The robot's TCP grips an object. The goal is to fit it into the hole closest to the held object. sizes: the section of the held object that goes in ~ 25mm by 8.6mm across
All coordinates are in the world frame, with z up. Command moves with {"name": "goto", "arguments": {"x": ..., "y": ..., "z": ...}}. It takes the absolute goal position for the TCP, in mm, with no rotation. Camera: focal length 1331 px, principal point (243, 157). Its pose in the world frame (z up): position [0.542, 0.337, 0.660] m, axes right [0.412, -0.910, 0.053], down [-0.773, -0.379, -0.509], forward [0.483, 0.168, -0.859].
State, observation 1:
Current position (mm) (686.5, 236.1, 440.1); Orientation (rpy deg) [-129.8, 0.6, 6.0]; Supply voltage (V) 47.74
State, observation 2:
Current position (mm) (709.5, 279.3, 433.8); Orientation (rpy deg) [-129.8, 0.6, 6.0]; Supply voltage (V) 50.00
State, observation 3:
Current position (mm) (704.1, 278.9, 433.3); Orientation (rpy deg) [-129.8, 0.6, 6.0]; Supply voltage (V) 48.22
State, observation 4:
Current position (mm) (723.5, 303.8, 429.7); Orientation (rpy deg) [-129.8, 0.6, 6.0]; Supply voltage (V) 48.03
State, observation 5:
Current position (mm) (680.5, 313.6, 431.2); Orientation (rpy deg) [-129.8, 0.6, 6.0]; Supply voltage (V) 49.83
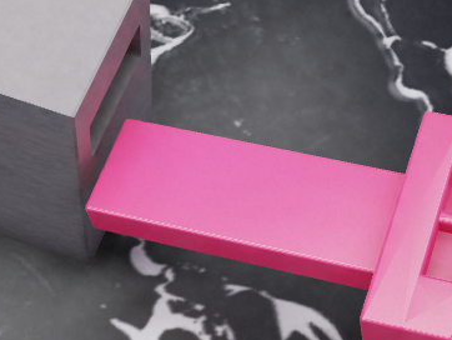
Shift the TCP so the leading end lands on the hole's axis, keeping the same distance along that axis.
{"name": "goto", "arguments": {"x": 696.9, "y": 315.0, "z": 438.4}}

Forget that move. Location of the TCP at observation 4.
(723.5, 303.8, 429.7)
